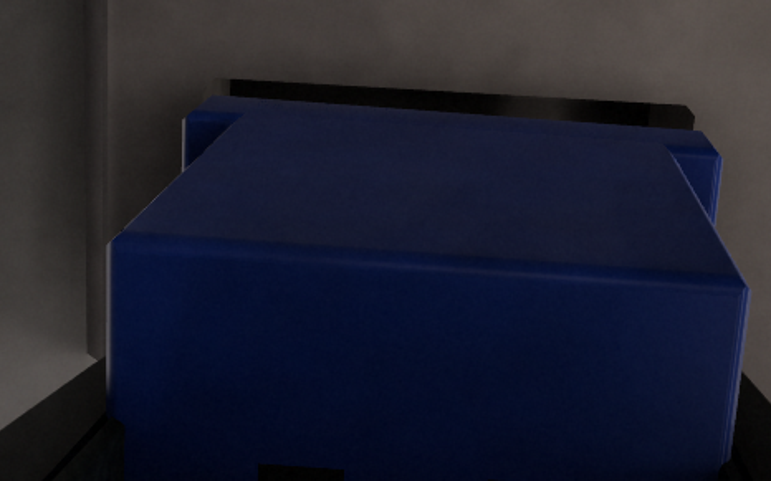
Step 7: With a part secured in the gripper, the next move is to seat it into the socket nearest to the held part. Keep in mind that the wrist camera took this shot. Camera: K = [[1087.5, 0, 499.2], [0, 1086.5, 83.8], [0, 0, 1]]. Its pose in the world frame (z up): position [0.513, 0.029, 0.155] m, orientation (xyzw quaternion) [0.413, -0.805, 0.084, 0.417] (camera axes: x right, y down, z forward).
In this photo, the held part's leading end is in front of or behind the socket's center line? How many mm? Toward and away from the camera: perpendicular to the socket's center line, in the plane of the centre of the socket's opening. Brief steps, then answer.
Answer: Leading end at (444,312), socket at (441,287)
Gap along the axis ≈ 8.5 mm
Pushed straight in, it lands at (441,280)
Its miss has a component of 7.1 px toward the viewer
Scale that way ≈ 7.81 px/mm
Offset = 7.1 / 7.81 = 0.9 mm
=> 0.9 mm in front

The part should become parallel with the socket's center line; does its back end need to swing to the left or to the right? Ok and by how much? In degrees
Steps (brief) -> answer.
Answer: Leading end at (444,312)
30 mm back along its center line: (424,457)
If it were straight, that would be at (458,470)
The difference has a component of 32.9 px to the left
At about 11.98 px/mm, that's 32.9 / 11.98 = 2.7 mm
Its back end leans asin(2.7 / 30) = 5° that way, so its leading end points to the right
=> 5° right

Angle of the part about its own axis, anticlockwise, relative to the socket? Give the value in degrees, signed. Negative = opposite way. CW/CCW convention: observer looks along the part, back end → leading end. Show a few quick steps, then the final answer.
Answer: Across its leading end, its midline runs from (199,294) to (686,329)
Matched to the socket, that would run from (199,293) to (686,331)
So it's rolled about 0°
=> 0

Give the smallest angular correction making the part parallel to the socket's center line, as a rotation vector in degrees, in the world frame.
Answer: [4, -4, 1]

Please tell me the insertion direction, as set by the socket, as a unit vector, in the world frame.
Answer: [-0.38, -0.57, -0.73]

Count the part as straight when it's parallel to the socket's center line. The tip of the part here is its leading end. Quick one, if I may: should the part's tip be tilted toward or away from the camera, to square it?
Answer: Toward

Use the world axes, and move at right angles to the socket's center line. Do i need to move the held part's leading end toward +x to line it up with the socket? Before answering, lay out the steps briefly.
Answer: Move to the right ≈ -0.1 mm, along [-0.28, -0.68, 0.67]
Move away from the viewer ≈ 0.9 mm, along [-0.88, 0.46, 0.10]
x: -0.1 × -0.28 + 0.9 × -0.88 = -0.8 mm
=> no

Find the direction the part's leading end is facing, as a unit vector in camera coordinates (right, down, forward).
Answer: [0.00, -0.20, 0.98]

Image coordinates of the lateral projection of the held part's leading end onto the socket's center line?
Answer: (444,319)
